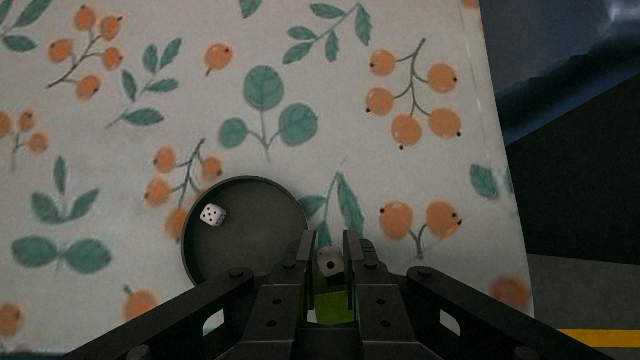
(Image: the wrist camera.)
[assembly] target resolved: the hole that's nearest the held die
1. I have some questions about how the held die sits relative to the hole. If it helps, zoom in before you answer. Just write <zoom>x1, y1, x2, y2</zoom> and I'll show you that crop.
<zoom>270, 210, 370, 310</zoom>
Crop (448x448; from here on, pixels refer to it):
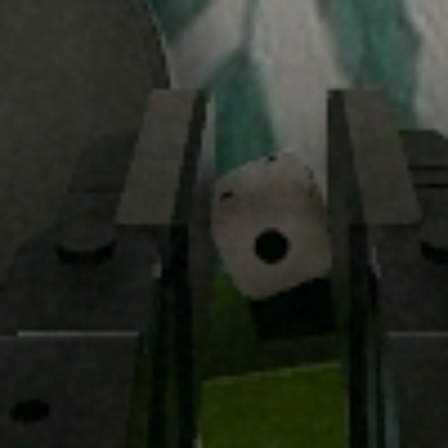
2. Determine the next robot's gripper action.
Tilt the held die's back end 15° right, pivoting on its leading end. Shift the held die 1 mm right and 2 mm to the near side. Then slide it straight in.
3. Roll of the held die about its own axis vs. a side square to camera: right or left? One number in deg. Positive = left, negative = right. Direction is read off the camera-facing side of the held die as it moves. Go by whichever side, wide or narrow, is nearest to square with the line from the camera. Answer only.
+11
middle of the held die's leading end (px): [293, 269]
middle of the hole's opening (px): [310, 306]
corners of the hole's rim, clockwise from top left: [249, 287], [366, 270], [376, 326], [248, 345]
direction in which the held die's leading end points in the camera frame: [0.41, 0.90, 0.13]
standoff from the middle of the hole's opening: 4 mm
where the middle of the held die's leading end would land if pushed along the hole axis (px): [298, 301]
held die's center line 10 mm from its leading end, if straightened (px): [279, 186]
